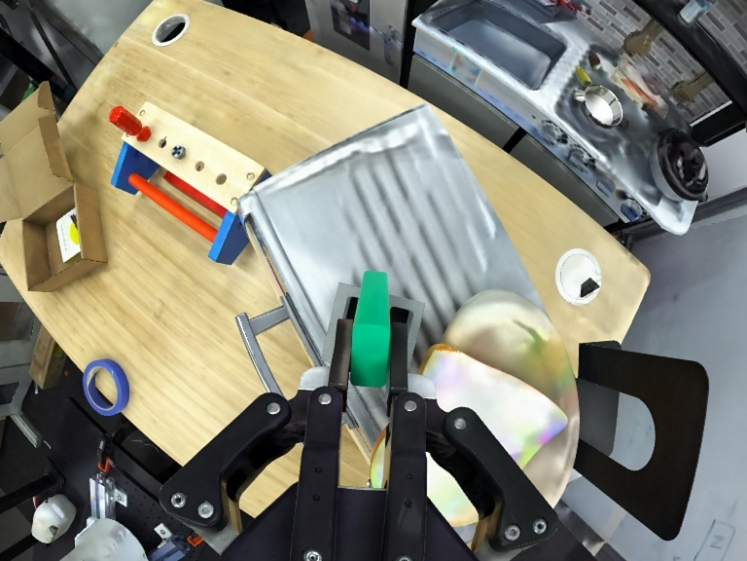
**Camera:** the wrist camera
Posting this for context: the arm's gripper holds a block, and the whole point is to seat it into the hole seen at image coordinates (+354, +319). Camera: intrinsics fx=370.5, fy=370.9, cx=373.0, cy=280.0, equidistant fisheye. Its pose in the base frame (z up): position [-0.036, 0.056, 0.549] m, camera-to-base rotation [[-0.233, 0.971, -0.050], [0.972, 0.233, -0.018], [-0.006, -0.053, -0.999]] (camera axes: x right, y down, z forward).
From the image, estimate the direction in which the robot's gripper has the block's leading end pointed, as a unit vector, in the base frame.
[-0.31, -0.06, -0.95]
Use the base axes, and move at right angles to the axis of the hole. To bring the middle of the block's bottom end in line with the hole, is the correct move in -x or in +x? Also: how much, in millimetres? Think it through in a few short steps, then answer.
Move right ≈ -13.0 mm, along [-0.23, 0.97, 0.00]
Move down in the image ≈ 17.6 mm, along [0.97, 0.23, 0.00]
x: -13.0 × -0.23 + 17.6 × 0.97 = 20.1 mm
=> +x, 20.1 mm
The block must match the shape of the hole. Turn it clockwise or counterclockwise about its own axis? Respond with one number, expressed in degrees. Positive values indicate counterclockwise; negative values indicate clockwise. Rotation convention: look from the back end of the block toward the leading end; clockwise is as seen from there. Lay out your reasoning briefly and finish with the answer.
Across its leading end, its midline runs from (362, 292) to (386, 293)
Matched to the hole, that would run from (362, 290) to (385, 295)
So it's rolled about 9° counterclockwise
=> -9
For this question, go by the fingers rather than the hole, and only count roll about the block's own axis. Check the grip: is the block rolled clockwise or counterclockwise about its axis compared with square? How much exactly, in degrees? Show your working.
Across its leading end, its midline runs from (362, 292) to (386, 293)
Square in the fingers, that would run from (362, 292) to (386, 294)
So it's rolled about 1° counterclockwise
=> counterclockwise, 1°
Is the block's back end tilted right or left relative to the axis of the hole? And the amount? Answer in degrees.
left, 1°
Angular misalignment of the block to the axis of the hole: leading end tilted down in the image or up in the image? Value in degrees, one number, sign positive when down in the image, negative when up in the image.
-18
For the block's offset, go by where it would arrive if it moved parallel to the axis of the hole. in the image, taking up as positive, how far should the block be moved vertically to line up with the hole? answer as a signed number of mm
-17.6 mm
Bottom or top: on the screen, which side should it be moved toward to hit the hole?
bottom
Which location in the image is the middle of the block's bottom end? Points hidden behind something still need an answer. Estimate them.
(374, 293)
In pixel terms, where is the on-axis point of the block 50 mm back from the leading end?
(372, 321)
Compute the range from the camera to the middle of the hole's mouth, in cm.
24.4 cm
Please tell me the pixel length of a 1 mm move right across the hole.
1.5
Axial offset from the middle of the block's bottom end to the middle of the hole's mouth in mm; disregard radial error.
Unclear from nearly end-on: probably 0 to 26 mm. A look from the side would settle it.
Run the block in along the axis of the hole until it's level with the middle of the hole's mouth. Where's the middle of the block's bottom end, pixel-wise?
(374, 293)
